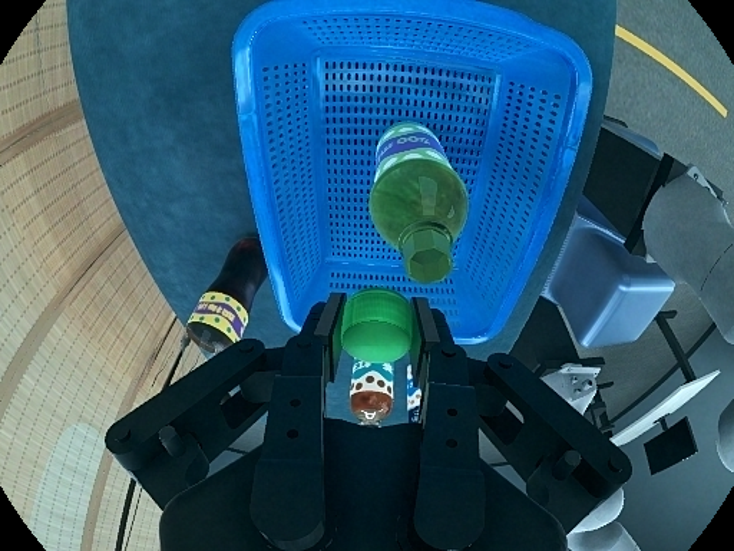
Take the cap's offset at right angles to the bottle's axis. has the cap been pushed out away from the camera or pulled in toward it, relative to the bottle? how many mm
pushed out away from the camera, 5.4 mm
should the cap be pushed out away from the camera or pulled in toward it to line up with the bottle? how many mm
pulled in toward the camera, 5.4 mm
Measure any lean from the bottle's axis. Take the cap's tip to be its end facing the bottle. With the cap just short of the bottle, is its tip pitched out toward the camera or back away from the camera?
Back away from the camera
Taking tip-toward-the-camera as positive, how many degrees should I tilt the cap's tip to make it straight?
4 degrees
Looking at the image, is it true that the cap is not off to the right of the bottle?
Yes
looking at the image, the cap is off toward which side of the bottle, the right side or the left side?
the left side
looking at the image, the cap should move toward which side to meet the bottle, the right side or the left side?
the right side
